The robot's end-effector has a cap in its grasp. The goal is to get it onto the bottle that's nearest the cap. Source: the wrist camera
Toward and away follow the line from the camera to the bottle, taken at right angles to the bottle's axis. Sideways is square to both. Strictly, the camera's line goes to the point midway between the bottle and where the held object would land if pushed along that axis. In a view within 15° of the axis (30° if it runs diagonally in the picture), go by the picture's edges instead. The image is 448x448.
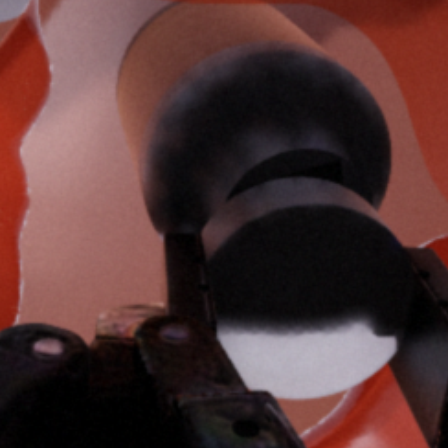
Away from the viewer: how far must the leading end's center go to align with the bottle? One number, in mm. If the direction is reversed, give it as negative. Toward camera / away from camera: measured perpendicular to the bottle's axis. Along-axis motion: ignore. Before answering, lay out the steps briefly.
Leading end at (290, 273), bottle at (296, 221)
Gap along the axis ≈ 9.1 mm
Pushed straight on, it lands at (278, 251)
Its miss has a component of 17.4 px away from the viewer
Scale that way ≈ 4.27 px/mm
Offset = 17.4 / 4.27 = 4.1 mm
Answer: -4.1
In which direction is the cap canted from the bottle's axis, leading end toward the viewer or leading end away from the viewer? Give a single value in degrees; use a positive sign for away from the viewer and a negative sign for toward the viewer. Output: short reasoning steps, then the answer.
Leading end at (290, 273)
10 mm back along its center line: (300, 296)
If it were straight, that would be at (305, 299)
The difference has a component of 5.6 px toward the viewer
At about 4.53 px/mm, that's 5.6 / 4.53 = 1.2 mm
Its back end leans asin(1.2 / 10) = 7° that way, so its leading end points away from the viewer
Answer: 7
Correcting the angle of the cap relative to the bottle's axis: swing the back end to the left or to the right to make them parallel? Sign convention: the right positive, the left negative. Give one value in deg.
3
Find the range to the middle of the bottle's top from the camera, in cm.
17.7 cm
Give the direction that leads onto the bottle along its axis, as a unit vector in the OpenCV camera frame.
[-0.06, -0.46, 0.88]
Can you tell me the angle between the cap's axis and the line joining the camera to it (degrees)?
27°
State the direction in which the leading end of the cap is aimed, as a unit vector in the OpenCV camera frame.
[0.04, -0.39, 0.92]
